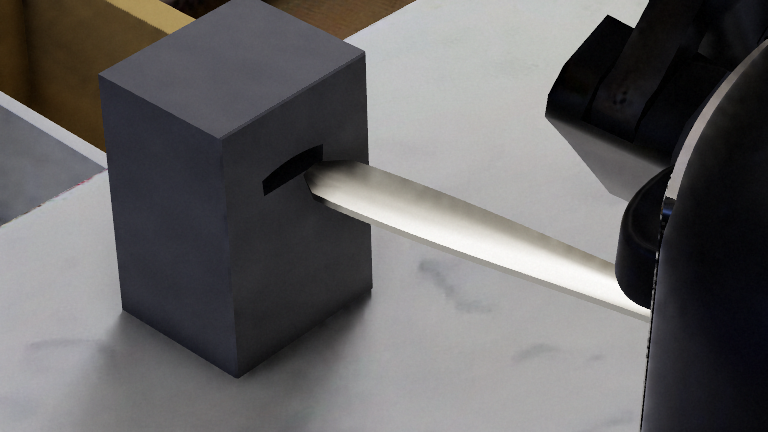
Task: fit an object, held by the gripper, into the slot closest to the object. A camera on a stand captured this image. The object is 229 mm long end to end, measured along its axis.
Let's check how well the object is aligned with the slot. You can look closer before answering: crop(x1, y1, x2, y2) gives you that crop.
crop(180, 40, 560, 420)
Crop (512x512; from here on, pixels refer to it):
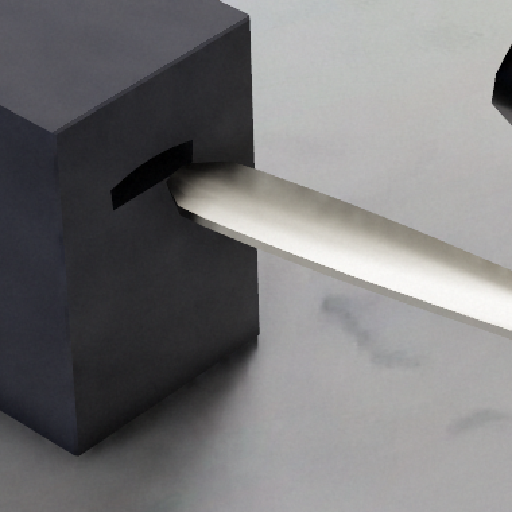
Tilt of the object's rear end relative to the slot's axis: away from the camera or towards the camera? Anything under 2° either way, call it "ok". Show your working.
Leading end at (176, 175)
50 mm back along its center line: (420, 269)
If it were straight, that would be at (391, 289)
The difference has a component of 19.4 px away from the camera
At about 3.15 px/mm, that's 19.4 / 3.15 = 6.2 mm
Its rear end leans asin(6.2 / 50) = 7° that way, so its leading end points towards the camera
Answer: away
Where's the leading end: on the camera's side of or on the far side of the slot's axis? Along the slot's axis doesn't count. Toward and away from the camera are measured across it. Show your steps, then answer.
Leading end at (176, 175), slot at (152, 172)
Gap along the axis ≈ 3.6 mm
Pushed straight in, it lands at (161, 167)
Its miss has a component of 6.3 px away from the camera
Scale that way ≈ 3.38 px/mm
Offset = 6.3 / 3.38 = 1.9 mm
Answer: far side
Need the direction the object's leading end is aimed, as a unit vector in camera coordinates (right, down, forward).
[-0.83, -0.32, 0.45]
